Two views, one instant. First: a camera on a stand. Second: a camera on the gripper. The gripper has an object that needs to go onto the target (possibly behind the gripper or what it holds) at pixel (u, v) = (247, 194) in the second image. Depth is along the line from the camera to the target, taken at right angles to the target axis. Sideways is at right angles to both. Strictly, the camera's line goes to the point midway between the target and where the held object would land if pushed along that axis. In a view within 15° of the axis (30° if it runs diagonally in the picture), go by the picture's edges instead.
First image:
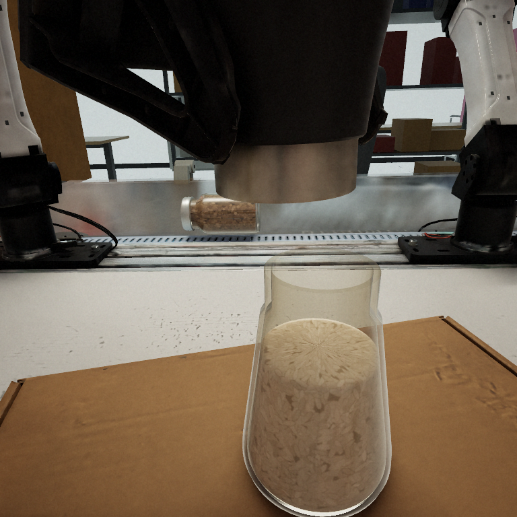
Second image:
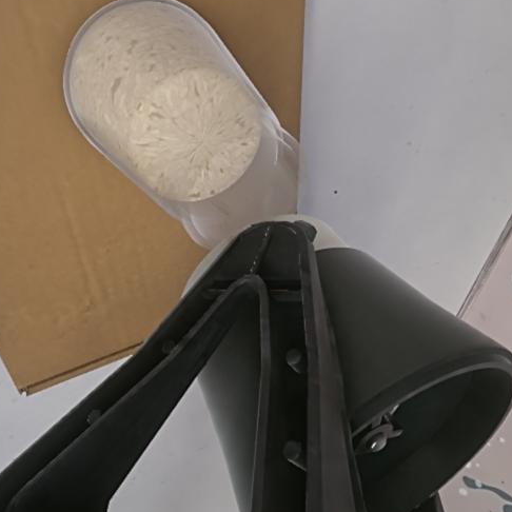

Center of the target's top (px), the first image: (321, 267)
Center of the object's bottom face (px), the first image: (284, 187)
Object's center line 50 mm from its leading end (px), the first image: (281, 16)
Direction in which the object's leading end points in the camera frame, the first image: [0.04, 0.93, 0.37]
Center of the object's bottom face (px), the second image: (263, 290)
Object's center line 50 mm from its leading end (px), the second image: (380, 448)
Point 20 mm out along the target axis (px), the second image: (283, 233)
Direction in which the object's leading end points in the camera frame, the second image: [-0.48, -0.61, 0.64]
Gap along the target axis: 26.7 mm
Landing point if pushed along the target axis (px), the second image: (219, 233)
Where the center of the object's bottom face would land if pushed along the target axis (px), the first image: (285, 260)

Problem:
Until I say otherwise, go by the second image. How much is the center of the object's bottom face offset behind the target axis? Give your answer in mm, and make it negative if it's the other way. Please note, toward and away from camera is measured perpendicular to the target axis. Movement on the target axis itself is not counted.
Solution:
4.5

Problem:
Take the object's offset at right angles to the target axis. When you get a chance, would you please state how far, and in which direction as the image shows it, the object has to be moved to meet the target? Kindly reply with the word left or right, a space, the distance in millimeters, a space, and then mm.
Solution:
right 13.3 mm

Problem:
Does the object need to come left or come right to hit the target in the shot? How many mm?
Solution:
Right, 13.3 mm

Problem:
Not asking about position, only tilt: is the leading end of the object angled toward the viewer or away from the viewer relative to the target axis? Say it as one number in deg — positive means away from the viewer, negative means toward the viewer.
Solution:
-1
